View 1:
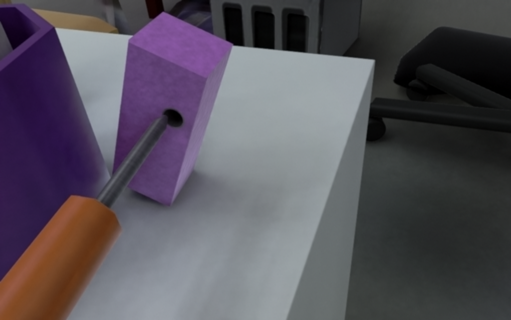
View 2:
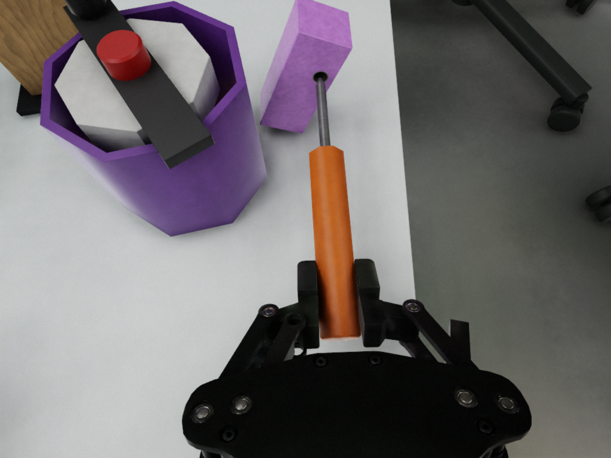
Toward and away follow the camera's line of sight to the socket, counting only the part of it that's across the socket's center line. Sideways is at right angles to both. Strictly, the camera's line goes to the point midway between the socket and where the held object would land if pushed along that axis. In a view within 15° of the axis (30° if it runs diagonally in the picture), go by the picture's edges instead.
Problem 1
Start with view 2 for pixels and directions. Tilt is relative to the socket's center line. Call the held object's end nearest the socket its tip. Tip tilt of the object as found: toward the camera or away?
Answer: As found, the tip is tilted 3.2° toward the camera.
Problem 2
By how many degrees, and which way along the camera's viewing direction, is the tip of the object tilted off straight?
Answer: 3.2° toward the camera
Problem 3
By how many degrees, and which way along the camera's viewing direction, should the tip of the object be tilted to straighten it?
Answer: 3.2° away from the camera
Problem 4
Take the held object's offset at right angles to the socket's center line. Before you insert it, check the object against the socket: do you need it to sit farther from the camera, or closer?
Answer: Farther
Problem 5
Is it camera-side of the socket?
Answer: Yes.
